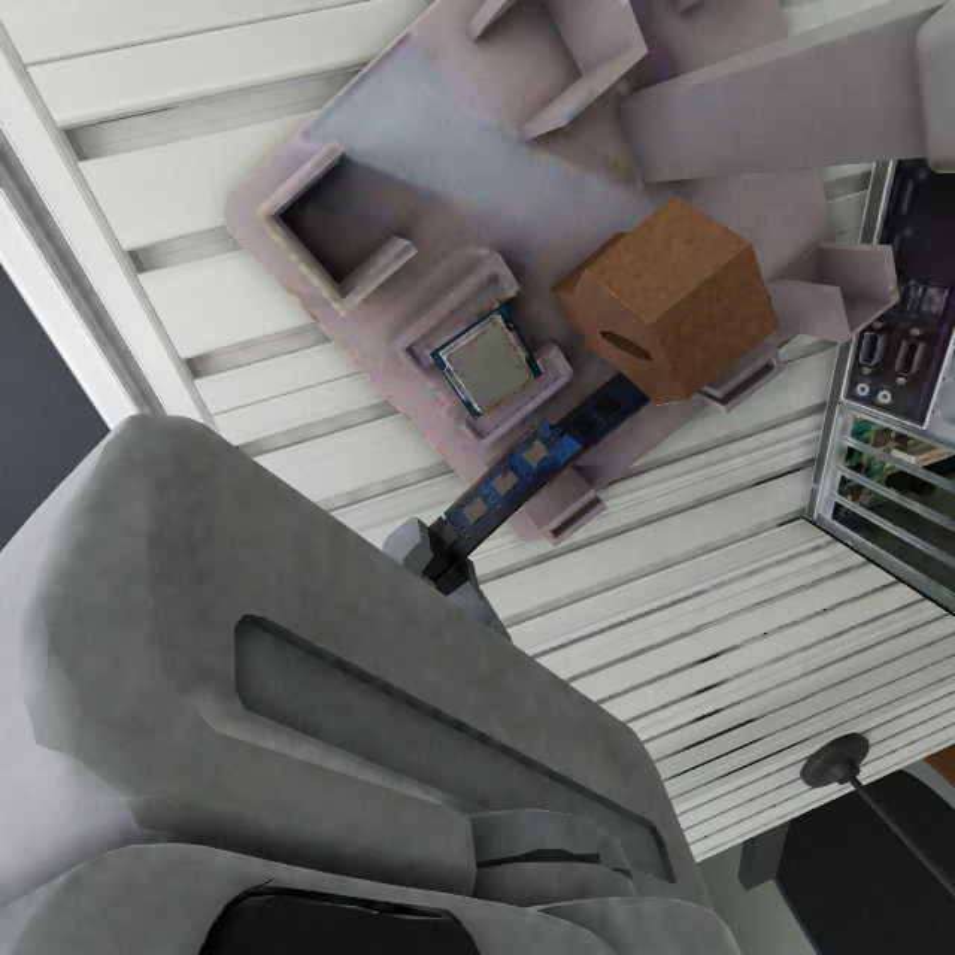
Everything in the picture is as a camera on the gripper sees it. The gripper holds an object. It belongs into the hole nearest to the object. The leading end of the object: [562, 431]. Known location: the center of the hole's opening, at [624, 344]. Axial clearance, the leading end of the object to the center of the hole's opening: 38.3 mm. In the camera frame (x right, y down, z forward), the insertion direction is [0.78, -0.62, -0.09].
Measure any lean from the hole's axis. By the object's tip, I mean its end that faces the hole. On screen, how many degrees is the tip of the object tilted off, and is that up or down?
5°, up

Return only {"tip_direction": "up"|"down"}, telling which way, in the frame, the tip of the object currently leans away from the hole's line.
{"tip_direction": "up"}

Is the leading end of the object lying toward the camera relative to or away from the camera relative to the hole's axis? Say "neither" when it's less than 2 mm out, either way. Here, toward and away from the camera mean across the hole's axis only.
toward
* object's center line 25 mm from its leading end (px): [511, 479]
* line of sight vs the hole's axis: 74°
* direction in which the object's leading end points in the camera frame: [0.72, -0.69, -0.09]
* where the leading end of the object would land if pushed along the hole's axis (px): [648, 362]
